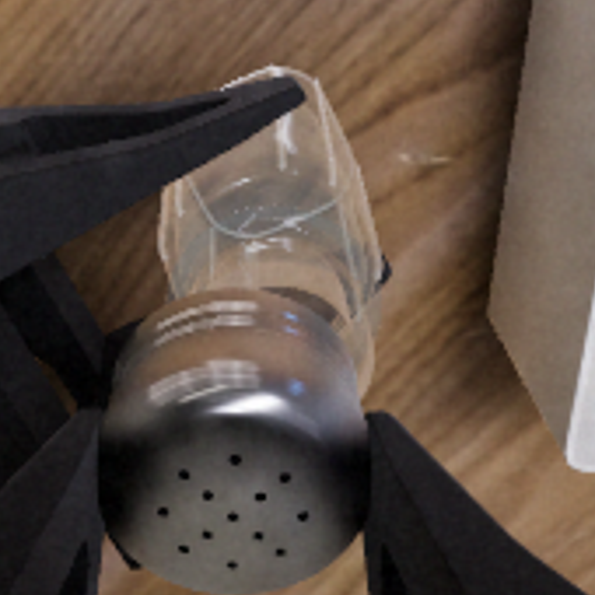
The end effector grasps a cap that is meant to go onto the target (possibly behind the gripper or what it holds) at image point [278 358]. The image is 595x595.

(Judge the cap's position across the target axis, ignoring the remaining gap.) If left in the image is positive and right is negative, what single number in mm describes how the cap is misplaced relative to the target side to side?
+6.4 mm
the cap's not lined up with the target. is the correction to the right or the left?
to the right
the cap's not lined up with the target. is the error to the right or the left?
to the left
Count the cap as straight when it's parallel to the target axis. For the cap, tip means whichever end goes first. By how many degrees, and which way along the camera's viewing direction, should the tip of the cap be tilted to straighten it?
5.8° away from the camera
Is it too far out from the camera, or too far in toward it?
Too far in toward the camera, 5.1 mm.
